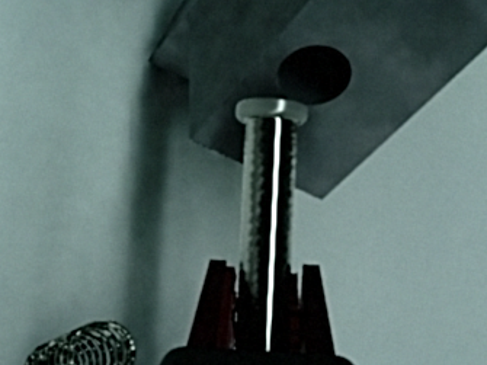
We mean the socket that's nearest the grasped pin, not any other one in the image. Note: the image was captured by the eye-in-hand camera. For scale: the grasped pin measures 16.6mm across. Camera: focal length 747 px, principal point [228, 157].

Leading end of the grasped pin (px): [272, 105]
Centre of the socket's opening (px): [313, 76]
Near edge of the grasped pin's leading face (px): [264, 96]
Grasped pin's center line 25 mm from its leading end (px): [267, 211]
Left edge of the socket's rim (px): [276, 82]
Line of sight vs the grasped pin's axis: 76.8°
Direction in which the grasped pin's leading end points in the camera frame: [0.05, -0.99, 0.16]
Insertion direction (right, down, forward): [-0.04, -0.69, 0.72]
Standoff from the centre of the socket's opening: 7 mm
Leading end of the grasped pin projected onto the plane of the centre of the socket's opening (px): [269, 85]
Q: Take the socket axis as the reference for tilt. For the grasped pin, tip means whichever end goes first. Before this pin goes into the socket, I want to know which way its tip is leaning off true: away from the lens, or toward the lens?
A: Toward the lens
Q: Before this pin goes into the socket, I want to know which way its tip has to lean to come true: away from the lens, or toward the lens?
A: Away from the lens
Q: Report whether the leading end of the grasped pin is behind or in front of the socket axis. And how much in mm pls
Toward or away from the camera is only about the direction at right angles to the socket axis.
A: Behind, 1 mm
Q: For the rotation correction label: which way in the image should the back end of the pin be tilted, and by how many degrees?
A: Right, 10.8°
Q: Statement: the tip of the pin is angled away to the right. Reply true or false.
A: true
